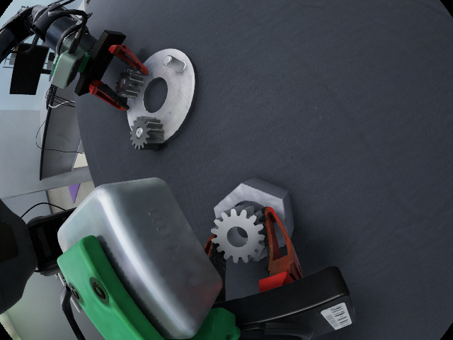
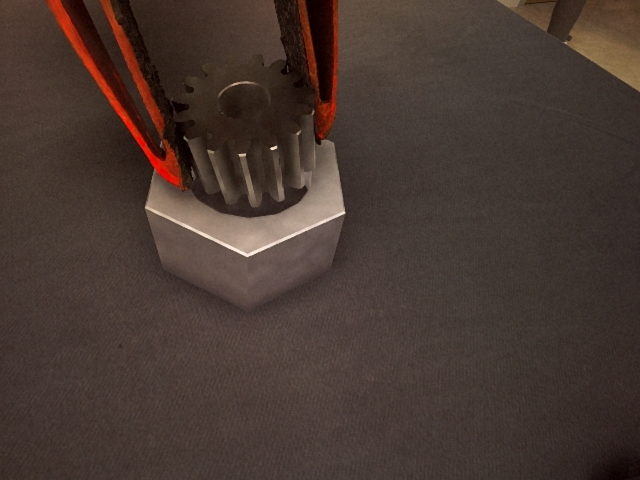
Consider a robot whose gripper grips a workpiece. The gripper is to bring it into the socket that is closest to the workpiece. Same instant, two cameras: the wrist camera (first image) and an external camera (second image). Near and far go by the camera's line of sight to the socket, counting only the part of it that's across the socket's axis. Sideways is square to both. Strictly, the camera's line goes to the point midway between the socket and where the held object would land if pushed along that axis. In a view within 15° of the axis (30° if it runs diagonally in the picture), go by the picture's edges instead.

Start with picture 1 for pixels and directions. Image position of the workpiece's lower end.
(245, 229)
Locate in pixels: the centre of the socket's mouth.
(249, 225)
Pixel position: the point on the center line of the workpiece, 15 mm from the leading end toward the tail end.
(241, 233)
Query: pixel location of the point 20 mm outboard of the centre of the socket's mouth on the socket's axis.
(240, 234)
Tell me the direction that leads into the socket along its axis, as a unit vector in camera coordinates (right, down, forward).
[0.45, -0.10, 0.89]
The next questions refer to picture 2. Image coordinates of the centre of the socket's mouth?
(250, 170)
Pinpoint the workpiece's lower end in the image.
(255, 157)
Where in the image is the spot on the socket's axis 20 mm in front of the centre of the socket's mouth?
(249, 122)
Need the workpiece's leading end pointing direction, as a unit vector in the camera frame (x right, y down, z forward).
[0.00, 0.49, 0.87]
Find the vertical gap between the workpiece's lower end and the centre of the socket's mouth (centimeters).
0.45 cm
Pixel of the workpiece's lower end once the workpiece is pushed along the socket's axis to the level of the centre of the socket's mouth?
(255, 167)
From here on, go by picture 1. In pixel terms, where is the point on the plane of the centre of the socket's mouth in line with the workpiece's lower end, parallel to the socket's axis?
(247, 227)
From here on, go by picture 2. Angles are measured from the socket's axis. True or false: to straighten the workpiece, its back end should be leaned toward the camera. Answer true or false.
false
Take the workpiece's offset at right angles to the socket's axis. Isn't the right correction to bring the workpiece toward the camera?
Yes
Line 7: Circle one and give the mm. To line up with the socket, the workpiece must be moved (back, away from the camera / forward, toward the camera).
Forward, toward the camera, 1.8 mm
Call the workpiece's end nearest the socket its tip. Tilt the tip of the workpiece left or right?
Left
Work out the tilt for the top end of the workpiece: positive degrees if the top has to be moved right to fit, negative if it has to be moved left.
+8°
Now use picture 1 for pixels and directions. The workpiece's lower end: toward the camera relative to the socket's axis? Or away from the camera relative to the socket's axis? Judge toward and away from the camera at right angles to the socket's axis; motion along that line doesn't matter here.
away
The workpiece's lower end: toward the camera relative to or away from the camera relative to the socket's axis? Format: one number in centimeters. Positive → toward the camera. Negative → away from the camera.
-0.26
